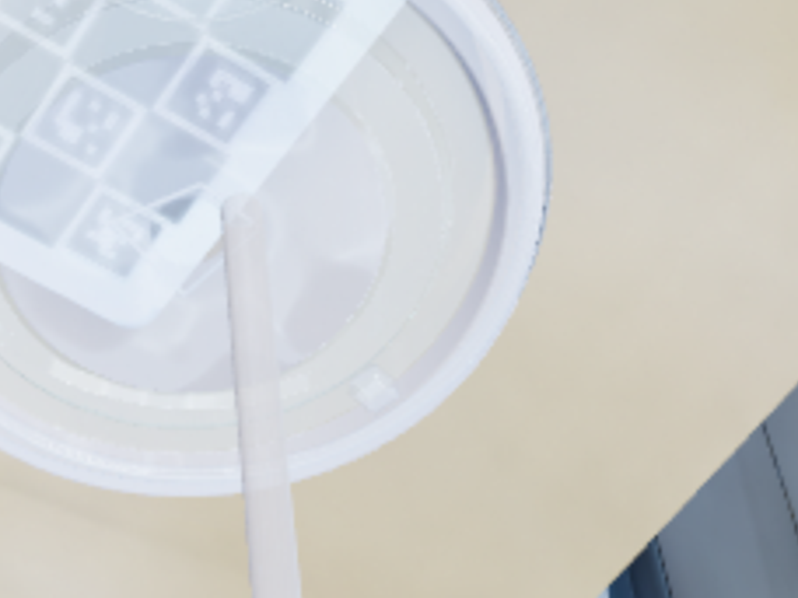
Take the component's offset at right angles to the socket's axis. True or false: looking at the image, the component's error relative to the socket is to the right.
True
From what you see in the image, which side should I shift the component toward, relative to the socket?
The left
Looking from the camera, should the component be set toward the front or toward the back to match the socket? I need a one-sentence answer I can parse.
It should be set toward the back.
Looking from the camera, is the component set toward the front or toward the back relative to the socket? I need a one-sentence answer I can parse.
It is set toward the front.
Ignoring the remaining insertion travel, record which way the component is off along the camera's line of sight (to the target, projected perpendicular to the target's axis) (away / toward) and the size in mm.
Toward, 6.8 mm
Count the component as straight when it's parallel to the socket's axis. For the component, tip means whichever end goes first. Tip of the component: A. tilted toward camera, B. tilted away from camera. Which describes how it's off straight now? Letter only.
A
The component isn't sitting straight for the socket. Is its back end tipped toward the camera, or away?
Away
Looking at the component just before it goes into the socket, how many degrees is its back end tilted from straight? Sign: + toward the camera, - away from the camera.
-6°
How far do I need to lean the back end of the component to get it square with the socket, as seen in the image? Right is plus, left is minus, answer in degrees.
-2°
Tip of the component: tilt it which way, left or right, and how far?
2° to the right
